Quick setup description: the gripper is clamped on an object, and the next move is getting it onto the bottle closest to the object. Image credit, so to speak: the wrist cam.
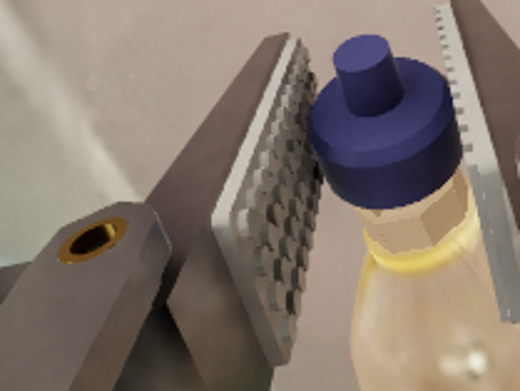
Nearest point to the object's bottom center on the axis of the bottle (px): [390, 153]
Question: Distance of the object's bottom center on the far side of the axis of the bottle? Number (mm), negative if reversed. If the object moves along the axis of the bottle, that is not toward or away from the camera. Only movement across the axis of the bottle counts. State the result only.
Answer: 0.3
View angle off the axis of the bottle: 56°
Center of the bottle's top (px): [405, 183]
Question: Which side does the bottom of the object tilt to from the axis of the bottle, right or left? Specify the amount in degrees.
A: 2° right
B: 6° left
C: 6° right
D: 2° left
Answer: B
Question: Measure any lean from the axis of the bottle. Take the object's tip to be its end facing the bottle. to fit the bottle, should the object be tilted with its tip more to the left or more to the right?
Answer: right
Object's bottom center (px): [393, 150]
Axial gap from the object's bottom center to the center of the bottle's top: 6.8 mm
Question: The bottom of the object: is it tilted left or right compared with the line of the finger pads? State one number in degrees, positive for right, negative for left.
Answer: 0
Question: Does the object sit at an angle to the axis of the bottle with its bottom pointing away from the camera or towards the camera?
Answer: Away
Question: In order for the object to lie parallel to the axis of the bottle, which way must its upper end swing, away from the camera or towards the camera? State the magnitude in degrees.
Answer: 14° away
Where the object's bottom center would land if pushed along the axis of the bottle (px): [407, 180]
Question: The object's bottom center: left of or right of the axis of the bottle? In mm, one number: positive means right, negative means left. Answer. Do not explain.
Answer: 0.6
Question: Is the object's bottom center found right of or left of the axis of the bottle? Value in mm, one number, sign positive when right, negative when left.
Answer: 0.6
